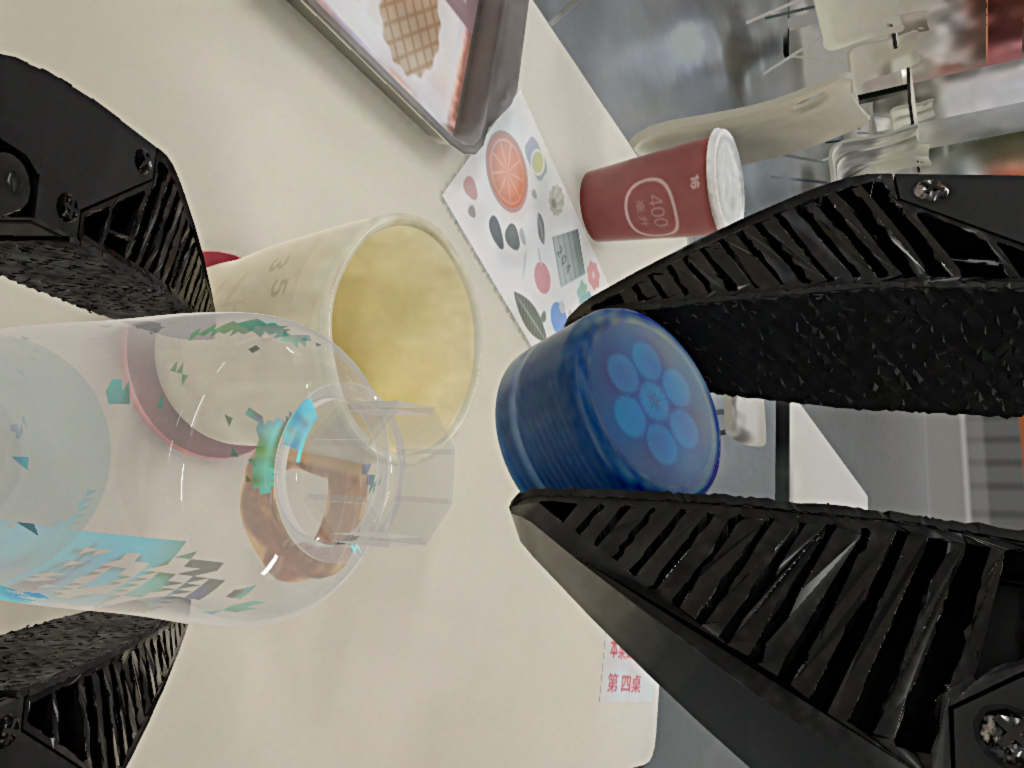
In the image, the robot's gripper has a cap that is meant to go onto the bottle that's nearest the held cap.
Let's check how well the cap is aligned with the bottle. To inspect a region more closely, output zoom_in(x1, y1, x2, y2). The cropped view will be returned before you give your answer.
zoom_in(330, 190, 850, 710)
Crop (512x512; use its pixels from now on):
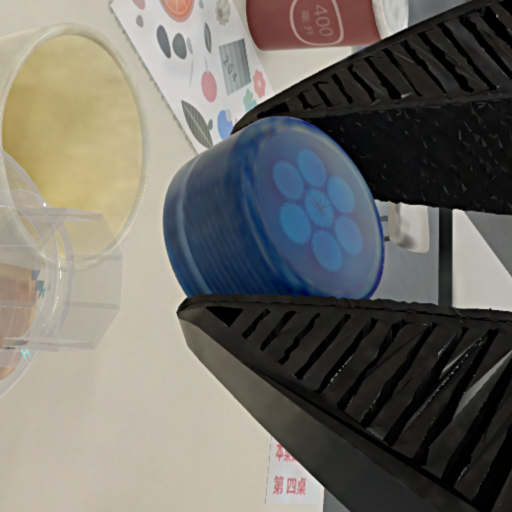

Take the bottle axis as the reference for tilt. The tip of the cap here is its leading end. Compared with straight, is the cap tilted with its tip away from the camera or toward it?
It's tilted with its tip away from the camera.

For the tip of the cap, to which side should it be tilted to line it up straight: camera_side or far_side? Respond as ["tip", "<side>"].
["tip", "camera_side"]

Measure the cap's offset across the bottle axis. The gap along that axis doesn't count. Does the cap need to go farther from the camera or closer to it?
Closer to the camera, by 3.1 mm.

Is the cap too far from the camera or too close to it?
Too far from the camera, by 3.1 mm.

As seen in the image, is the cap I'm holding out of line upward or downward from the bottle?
upward

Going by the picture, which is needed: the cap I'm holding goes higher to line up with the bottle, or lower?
lower

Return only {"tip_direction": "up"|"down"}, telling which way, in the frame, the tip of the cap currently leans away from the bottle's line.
{"tip_direction": "down"}

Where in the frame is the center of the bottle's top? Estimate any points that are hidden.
[80, 279]

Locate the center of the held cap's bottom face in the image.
[241, 246]

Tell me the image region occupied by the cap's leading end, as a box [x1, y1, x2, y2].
[160, 155, 311, 345]

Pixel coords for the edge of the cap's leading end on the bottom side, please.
[263, 345]

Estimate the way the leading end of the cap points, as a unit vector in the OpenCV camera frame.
[-0.61, 0.37, 0.70]

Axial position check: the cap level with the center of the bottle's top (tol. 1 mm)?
No

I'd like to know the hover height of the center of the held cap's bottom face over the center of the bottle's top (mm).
29.2

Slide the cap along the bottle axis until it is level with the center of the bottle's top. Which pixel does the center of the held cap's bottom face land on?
[93, 245]

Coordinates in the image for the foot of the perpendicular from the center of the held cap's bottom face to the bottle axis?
[231, 284]
